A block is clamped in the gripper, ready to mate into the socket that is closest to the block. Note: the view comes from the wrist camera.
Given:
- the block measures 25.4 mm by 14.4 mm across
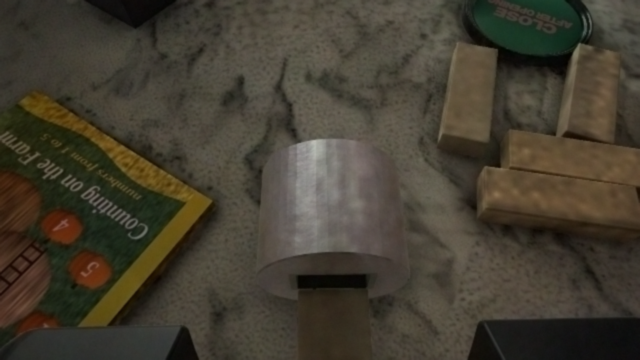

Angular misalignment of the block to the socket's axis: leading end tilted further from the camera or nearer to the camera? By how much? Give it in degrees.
further, 0.7°
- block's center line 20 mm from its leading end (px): (334, 350)
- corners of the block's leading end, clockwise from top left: (297, 289), (368, 287), (366, 299), (300, 300)
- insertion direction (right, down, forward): [-0.01, -0.86, 0.51]
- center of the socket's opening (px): (332, 281)
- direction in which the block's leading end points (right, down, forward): [-0.01, -0.85, 0.52]

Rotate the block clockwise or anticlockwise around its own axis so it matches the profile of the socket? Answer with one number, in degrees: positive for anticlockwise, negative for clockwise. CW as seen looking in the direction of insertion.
-2.2

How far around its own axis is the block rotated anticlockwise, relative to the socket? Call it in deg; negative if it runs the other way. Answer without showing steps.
2.2
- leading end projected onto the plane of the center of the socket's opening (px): (332, 284)
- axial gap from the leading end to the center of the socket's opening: 4 mm

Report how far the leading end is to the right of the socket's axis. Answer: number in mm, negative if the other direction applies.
0

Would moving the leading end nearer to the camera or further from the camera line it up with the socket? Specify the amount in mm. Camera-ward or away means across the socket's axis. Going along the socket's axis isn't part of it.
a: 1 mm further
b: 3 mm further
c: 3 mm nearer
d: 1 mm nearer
c

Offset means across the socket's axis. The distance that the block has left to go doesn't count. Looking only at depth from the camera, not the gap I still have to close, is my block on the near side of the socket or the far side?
It's on the far side.
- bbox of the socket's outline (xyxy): [295, 274, 371, 288]
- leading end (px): (333, 294)
